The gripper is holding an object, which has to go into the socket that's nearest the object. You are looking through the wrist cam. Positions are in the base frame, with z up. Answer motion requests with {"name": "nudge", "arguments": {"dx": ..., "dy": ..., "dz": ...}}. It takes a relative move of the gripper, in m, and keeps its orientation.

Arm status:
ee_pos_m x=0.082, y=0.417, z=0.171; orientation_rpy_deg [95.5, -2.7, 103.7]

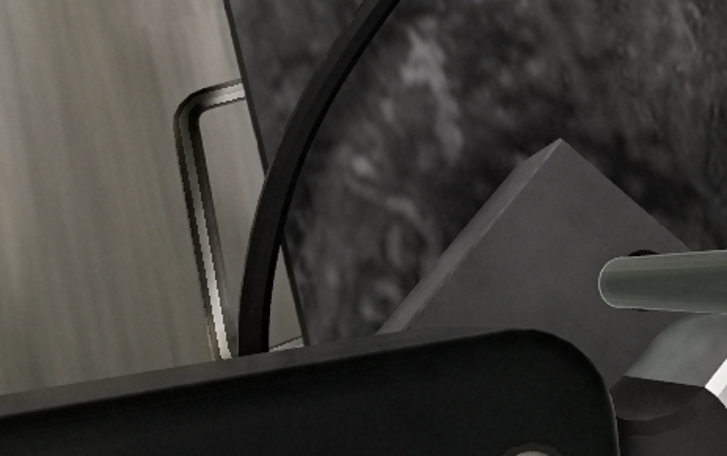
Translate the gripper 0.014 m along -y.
{"name": "nudge", "arguments": {"dx": 0.000, "dy": -0.014, "dz": 0.000}}
